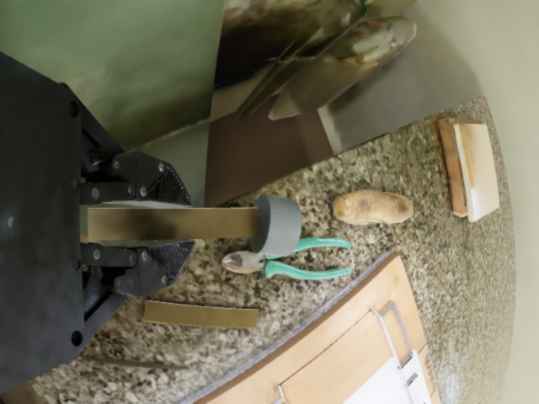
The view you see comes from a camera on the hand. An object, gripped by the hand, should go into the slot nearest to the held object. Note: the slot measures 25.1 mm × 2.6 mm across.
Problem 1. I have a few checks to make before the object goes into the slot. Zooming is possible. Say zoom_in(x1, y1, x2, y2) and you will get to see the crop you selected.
zoom_in(180, 150, 320, 290)
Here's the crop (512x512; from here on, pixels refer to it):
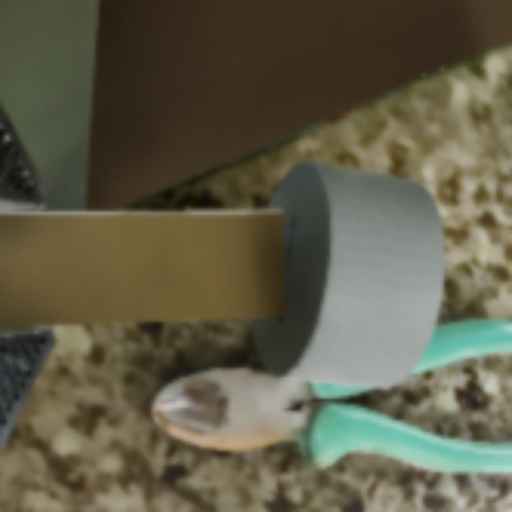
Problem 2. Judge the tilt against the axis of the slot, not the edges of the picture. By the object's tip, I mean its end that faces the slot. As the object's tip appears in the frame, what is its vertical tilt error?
Tip tilted up
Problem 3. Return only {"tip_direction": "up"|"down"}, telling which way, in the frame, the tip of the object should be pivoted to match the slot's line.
{"tip_direction": "down"}
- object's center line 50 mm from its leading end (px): (59, 268)
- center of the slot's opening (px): (287, 268)
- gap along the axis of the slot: 5.5 mm
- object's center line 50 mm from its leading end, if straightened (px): (62, 230)
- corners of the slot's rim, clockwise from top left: (292, 217), (295, 217), (282, 321), (278, 320)
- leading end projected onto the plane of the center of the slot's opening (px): (306, 266)
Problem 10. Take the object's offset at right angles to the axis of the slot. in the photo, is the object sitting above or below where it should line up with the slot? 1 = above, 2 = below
1
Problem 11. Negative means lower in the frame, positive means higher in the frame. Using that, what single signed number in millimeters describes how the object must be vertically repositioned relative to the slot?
-1.1 mm
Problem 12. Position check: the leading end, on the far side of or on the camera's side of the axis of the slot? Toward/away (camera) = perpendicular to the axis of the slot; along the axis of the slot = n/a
camera's side
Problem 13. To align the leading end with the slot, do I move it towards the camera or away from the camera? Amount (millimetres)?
away, 12.6 mm
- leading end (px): (284, 263)
